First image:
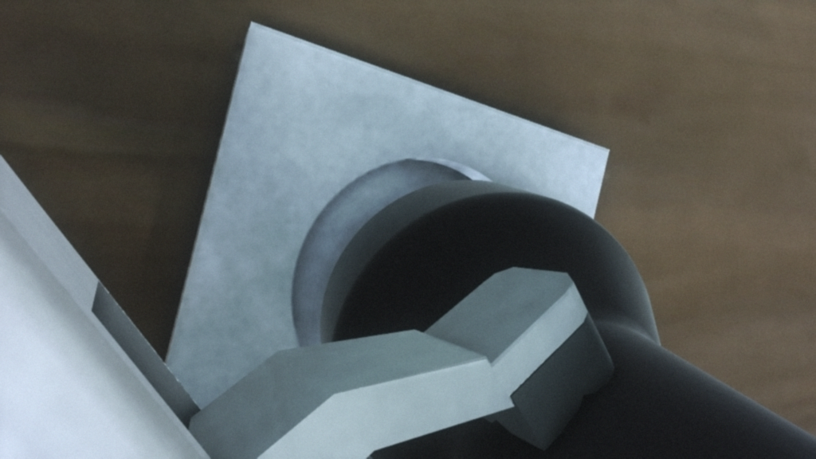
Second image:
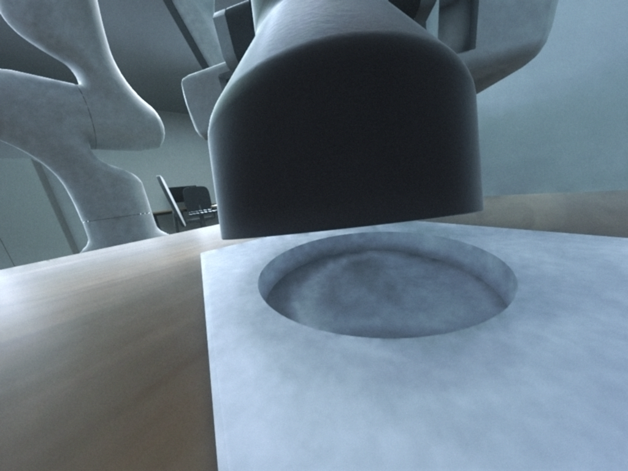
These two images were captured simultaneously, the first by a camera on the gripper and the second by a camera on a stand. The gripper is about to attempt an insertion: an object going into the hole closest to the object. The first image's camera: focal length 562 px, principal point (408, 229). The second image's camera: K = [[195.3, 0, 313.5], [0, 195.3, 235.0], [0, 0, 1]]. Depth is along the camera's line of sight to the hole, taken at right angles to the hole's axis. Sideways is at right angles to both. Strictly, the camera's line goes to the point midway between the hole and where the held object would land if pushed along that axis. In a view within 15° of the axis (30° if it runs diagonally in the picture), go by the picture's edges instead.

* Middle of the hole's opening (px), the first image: (425, 291)
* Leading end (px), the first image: (462, 320)
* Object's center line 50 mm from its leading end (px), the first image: (542, 407)
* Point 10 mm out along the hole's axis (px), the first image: (439, 297)
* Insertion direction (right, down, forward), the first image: [-0.36, -0.06, 0.93]
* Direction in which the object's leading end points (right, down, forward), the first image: [-0.22, -0.19, 0.96]
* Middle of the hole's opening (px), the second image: (365, 258)
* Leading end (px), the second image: (340, 225)
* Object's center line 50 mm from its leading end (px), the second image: (325, 84)
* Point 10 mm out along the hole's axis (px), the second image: (364, 232)
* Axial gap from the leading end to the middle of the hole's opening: 14 mm
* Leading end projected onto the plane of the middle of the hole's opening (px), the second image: (344, 260)
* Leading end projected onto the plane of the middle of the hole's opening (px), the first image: (442, 310)

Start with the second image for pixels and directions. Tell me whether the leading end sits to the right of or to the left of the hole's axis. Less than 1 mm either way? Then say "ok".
Left

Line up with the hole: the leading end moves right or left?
Right

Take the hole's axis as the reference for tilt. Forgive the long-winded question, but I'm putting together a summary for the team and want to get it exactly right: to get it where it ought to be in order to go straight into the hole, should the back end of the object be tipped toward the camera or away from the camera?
Toward

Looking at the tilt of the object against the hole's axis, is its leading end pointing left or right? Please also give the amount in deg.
Right, 1°

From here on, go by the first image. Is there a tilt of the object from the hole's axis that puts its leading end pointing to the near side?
No
